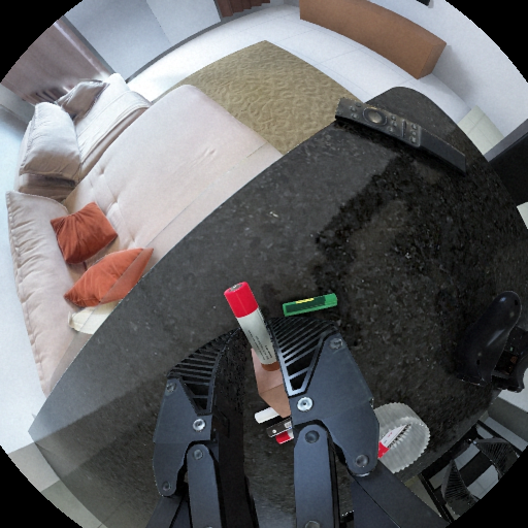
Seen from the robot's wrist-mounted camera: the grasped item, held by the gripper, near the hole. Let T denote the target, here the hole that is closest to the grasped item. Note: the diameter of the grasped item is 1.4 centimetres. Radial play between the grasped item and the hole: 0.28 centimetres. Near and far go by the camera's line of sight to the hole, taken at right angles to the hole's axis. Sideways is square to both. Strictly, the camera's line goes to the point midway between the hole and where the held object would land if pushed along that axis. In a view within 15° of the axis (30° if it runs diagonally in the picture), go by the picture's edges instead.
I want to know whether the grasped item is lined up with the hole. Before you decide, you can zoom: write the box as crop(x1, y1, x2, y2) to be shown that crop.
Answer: crop(200, 270, 330, 400)
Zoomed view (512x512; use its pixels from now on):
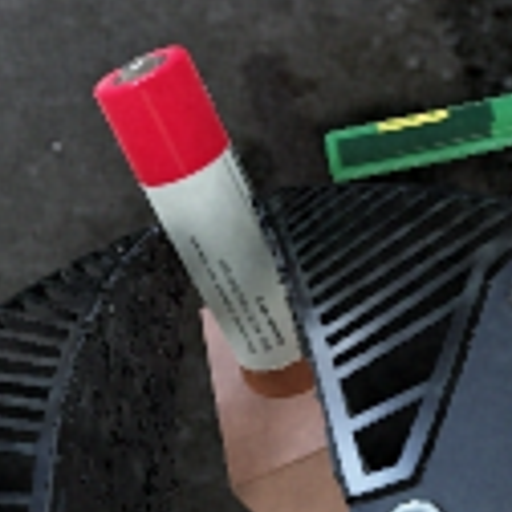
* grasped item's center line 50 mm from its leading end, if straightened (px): (109, 97)
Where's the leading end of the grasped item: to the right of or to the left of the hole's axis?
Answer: left
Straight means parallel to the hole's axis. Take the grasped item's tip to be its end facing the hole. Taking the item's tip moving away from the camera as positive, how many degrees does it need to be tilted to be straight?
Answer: 8.1°
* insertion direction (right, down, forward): [0.45, 0.83, 0.34]
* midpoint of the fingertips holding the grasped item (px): (210, 200)
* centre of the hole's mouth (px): (297, 348)
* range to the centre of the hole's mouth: 13.9 cm
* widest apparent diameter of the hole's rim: 125 px
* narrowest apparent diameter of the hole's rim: 82 px
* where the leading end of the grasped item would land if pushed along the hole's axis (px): (284, 348)
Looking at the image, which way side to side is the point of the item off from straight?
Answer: Left
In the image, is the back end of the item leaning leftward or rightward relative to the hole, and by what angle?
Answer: Rightward, 6.5°
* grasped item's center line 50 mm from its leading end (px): (136, 63)
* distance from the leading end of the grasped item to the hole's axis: 2.4 mm
